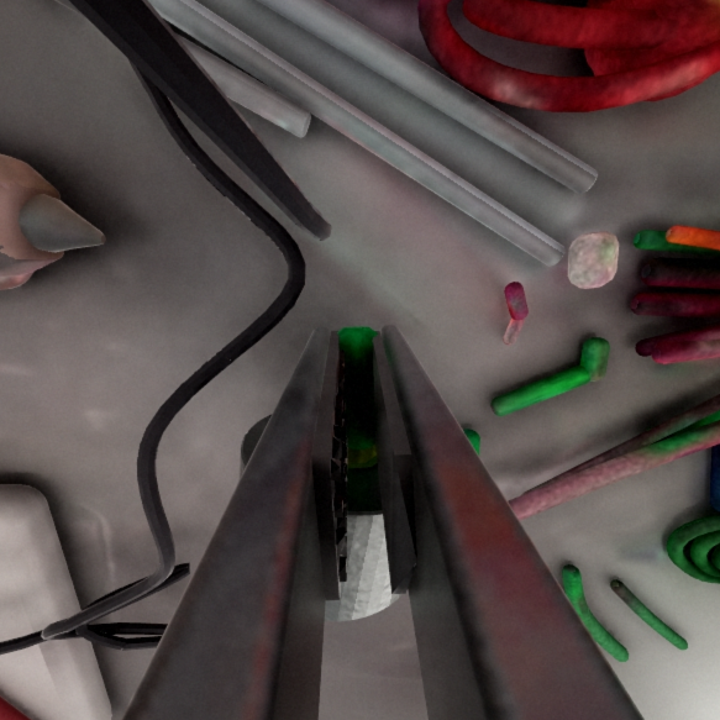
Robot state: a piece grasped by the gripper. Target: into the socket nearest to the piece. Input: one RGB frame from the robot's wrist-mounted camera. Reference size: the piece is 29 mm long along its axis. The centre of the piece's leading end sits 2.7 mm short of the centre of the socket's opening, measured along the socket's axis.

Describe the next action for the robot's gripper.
Swing the piece's back end 11 degrees right and 7 degrees closer to the camera, pivoting on its leading end. Move the piece 3.7 mm left and 3.0 mm farther from the camera. Then slide it straight in.
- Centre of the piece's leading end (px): (360, 444)
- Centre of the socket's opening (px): (344, 446)
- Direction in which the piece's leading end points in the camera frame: [0.03, 0.98, 0.21]
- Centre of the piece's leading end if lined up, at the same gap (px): (346, 436)
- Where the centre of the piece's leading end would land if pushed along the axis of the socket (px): (358, 454)
